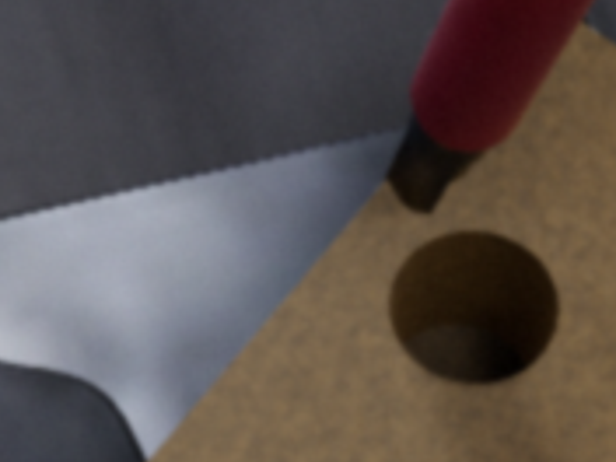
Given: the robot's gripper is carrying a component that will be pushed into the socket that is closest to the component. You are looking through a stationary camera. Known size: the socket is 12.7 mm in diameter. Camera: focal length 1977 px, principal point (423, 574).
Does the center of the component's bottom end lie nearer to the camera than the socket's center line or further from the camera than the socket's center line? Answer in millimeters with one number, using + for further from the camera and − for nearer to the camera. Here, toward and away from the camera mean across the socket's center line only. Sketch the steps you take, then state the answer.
Bottom at (410, 202), socket at (474, 306)
Gap along the axis ≈ 5.0 mm
Pushed straight in, it lands at (407, 234)
Its miss has a component of 60.8 px further from the camera
Scale that way ≈ 12.08 px/mm
Offset = 60.8 / 12.08 = 5.0 mm
Answer: 5.0

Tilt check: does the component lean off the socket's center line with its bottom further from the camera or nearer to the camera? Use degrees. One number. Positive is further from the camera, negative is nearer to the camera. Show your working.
Bottom at (410, 202)
10 mm back along its center line: (445, 139)
If it were straight, that would be at (418, 131)
The difference has a component of 2.0 px nearer to the camera
At about 12.99 px/mm, that's 2.0 / 12.99 = 0.2 mm
Its rear end leans asin(0.2 / 10) = 1° that way, so its bottom points further from the camera
Answer: 1

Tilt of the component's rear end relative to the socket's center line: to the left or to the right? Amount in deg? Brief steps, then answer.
Bottom at (410, 202)
10 mm back along its center line: (445, 139)
If it were straight, that would be at (418, 131)
The difference has a component of 27.8 px to the right
At about 14.72 px/mm, that's 27.8 / 14.72 = 1.9 mm
Its rear end leans asin(1.9 / 10) = 11° that way, so its bottom points to the left
Answer: Right, 11 degrees
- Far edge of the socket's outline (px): (485, 230)
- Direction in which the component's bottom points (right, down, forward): [-0.24, 0.26, 0.94]
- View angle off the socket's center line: 26 degrees
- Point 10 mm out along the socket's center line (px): (486, 244)
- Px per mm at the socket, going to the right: 13.4
